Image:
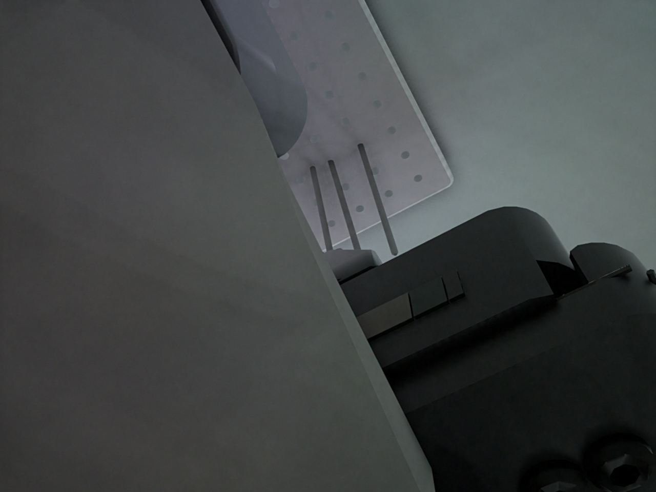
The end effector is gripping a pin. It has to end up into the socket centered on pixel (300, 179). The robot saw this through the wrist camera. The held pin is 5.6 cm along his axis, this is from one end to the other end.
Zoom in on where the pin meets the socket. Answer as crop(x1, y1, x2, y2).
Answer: crop(260, 130, 370, 240)
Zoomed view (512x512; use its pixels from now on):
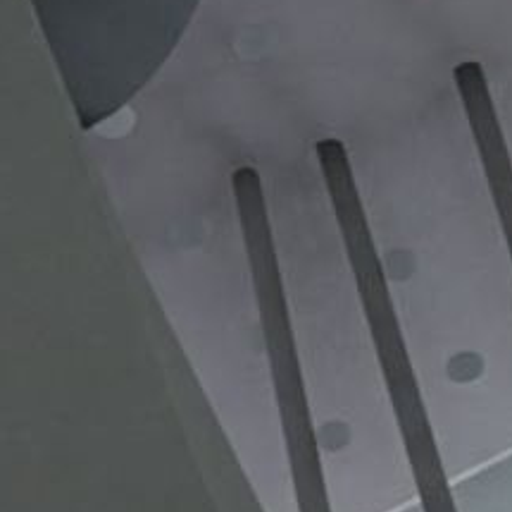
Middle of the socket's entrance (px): x=190, y=231
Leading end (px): x=244, y=173
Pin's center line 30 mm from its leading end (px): x=308, y=480
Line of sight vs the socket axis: 35.6°
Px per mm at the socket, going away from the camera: 13.1
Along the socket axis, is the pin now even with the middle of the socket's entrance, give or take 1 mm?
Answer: Yes
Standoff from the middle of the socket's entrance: 0.6 mm
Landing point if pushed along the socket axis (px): x=243, y=167
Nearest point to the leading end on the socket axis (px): x=191, y=237
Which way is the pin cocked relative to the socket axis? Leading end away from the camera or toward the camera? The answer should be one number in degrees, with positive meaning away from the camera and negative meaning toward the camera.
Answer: 0.2
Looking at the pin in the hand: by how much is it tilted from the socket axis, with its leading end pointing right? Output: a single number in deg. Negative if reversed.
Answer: 0.5
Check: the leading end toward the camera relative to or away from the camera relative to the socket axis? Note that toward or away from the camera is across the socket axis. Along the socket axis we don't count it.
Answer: Toward
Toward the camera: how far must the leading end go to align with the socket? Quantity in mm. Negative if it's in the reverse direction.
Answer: -3.9
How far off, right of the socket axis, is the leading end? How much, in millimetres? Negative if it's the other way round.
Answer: 4.0
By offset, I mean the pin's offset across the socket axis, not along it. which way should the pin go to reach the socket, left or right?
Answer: left
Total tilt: 0.6°
